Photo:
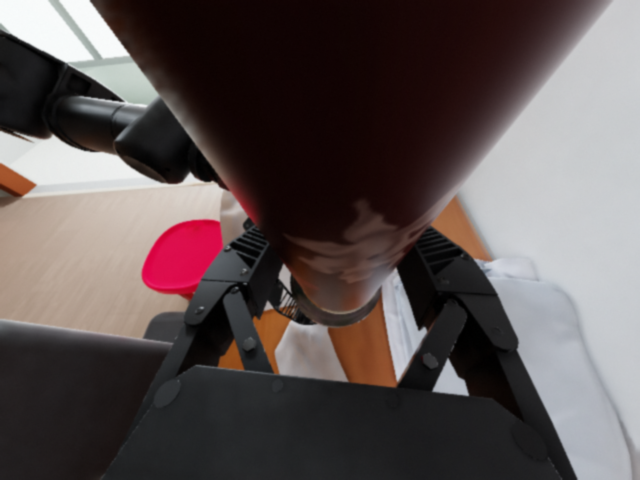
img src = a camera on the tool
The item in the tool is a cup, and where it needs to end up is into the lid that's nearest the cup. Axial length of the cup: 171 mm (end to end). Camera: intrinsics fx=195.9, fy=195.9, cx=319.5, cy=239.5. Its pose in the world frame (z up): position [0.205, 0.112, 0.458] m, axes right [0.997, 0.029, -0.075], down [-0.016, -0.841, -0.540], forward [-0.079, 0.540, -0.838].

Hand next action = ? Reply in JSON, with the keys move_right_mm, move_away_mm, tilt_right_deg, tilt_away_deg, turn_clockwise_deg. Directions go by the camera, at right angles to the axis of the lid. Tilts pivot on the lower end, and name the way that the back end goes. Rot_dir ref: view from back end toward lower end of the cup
{"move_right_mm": -3.1, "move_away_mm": 8.4, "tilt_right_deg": 0, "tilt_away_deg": 1, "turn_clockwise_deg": 0}
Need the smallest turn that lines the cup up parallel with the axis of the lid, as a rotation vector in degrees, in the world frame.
[-1, 0, 0]
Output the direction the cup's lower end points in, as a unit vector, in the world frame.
[0.00, 0.02, -1.00]
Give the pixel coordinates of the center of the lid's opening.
(335, 274)
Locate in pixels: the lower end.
(338, 275)
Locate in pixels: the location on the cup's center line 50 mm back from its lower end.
(339, 246)
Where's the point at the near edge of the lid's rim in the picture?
(335, 312)
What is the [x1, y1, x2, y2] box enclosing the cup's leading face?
[302, 243, 376, 314]
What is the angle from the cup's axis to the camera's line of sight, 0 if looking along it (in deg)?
22°
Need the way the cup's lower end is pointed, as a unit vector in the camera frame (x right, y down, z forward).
[0.08, 0.53, 0.85]
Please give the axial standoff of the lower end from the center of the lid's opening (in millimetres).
18.3 mm
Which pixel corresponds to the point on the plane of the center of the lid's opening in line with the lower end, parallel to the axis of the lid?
(338, 283)
